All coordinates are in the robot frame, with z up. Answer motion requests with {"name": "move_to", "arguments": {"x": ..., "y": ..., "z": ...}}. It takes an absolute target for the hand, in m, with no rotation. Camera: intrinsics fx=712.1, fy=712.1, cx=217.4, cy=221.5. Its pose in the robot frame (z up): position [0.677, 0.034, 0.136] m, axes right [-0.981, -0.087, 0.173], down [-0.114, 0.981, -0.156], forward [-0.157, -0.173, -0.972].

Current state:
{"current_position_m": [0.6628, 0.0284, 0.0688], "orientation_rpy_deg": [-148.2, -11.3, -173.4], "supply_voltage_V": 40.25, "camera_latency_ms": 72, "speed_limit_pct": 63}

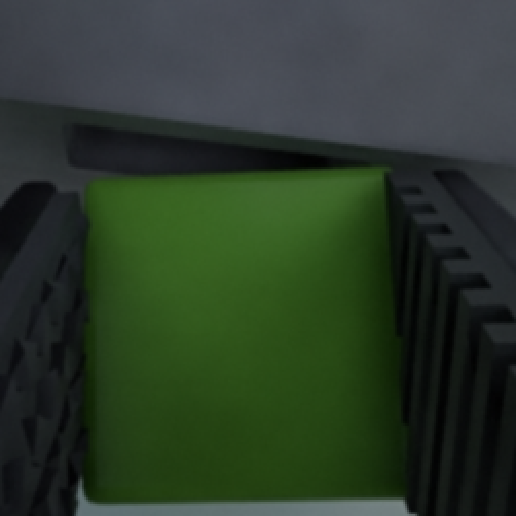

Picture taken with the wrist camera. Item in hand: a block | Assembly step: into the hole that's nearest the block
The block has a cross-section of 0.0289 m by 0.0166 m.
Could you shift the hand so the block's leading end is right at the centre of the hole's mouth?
{"name": "move_to", "arguments": {"x": 0.6661, "y": 0.0259, "z": 0.0673}}
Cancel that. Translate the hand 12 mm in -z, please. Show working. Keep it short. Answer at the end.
Now at [0.6628, 0.0284, 0.0688]
Move by [0.0000, 0.0000, -0.0120]
x: 0.6628 + 0.0000 = 0.6628
y: 0.0284 + 0.0000 = 0.0284
z: 0.0688 - 0.0120 = 0.0568
=> {"name": "move_to", "arguments": {"x": 0.6628, "y": 0.0284, "z": 0.0568}}
